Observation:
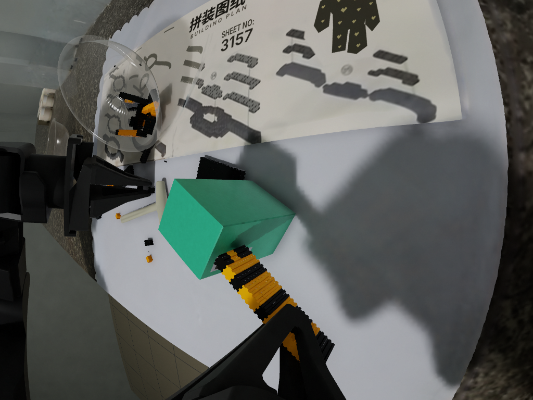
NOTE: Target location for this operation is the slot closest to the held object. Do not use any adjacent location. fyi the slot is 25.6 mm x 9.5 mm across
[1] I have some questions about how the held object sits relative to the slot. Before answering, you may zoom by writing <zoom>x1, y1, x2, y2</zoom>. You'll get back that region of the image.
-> <zoom>190, 190, 310, 310</zoom>
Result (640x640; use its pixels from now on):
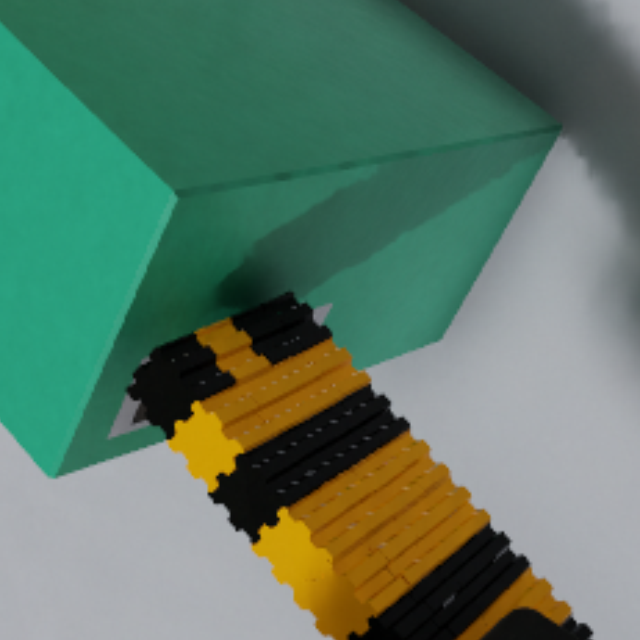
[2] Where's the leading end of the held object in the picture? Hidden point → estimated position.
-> (210, 335)
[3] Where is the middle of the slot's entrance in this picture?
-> (225, 368)
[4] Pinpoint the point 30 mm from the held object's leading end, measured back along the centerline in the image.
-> (402, 566)
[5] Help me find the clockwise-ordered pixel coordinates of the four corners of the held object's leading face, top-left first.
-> (156, 344), (292, 288), (257, 327), (120, 386)
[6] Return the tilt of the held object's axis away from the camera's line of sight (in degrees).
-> 77 deg
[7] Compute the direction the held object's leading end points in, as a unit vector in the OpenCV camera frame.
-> [-0.65, -0.71, 0.28]
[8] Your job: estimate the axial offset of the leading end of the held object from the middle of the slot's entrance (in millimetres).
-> 2.3 mm
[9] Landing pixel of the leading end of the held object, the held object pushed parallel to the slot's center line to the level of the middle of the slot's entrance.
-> (195, 320)
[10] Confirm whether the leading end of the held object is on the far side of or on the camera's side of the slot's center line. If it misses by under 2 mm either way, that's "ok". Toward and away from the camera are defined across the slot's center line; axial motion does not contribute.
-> Camera's side
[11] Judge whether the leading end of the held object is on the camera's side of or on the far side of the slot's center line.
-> Camera's side
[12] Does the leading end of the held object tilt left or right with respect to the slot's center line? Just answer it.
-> Right
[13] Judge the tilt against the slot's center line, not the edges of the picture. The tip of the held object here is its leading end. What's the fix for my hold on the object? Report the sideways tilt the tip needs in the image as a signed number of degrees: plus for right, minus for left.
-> -6°
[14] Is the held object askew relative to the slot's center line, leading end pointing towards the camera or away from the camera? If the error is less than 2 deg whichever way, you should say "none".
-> Towards
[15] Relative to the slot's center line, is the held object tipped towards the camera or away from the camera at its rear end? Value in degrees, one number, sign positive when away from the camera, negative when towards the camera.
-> 13
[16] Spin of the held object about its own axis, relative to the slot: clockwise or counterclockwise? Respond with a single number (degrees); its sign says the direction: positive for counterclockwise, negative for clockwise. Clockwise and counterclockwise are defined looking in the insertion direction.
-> -1
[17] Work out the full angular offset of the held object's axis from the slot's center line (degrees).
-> 14 deg
